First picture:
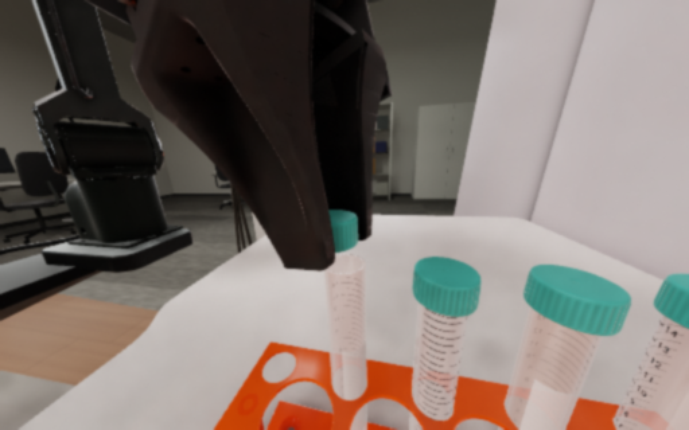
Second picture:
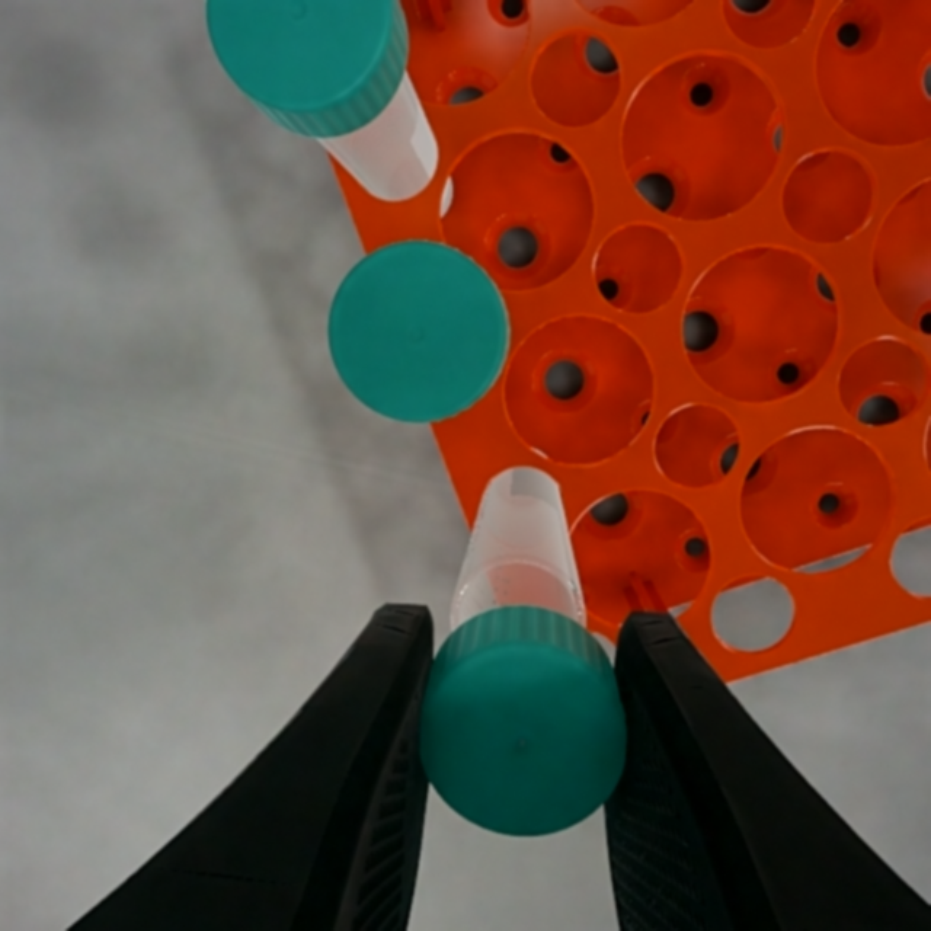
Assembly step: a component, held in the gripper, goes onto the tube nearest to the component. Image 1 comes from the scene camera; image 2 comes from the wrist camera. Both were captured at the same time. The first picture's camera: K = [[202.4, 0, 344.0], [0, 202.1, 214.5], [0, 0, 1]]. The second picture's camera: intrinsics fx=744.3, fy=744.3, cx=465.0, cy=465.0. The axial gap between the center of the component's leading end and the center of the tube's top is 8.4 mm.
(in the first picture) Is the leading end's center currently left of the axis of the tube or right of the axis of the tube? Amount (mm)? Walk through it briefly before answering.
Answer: Leading end at (331, 241), tube at (344, 263)
Gap along the axis ≈ 8.4 mm
Pushed straight on, it lands at (332, 260)
Its miss has a component of 12.3 px left
Scale that way ≈ 2.49 px/mm
Offset = 12.3 / 2.49 = 4.9 mm
Answer: Left, 4.9 mm

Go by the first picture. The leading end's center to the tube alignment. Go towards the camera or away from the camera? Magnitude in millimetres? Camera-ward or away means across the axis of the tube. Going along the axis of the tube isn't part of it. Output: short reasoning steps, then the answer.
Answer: The first picture: leading end at (331, 241), tube at (344, 263)
The second picture: leading end at (521, 694), tube at (517, 620)
Let g be the gap along the axis, d the offset away from the first picture's camera, and s the offset to the right in the first picture
s ≈ -4.9 mm
In the first picture it looks 8.6 mm out along the axis: 0.87 g + 0.49 d + 0.02 s = 8.6
In the second picture it looks 0.6 mm across the axis (right is positive): -0.81 d - 0.59 s = 0.6
Solving: g = 8.4 mm, d = 2.8 mm
Answer: Towards, 2.8 mm

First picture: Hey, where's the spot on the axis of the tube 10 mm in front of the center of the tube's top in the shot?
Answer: (343, 239)

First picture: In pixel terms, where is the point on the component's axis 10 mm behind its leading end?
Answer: (329, 217)

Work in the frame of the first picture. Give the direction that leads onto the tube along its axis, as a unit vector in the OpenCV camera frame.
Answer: [0.03, 0.96, 0.27]

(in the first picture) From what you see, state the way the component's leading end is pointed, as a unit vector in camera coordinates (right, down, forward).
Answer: [0.03, 0.96, 0.27]

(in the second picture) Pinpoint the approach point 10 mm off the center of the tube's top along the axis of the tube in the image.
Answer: (516, 653)

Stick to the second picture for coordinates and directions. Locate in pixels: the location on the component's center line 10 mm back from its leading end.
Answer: (521, 741)

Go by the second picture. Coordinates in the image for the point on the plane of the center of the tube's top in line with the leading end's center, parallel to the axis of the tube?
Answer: (521, 663)

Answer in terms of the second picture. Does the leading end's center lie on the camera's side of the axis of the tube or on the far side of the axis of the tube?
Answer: Far side

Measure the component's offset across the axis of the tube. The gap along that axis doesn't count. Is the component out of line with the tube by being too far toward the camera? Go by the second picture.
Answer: No
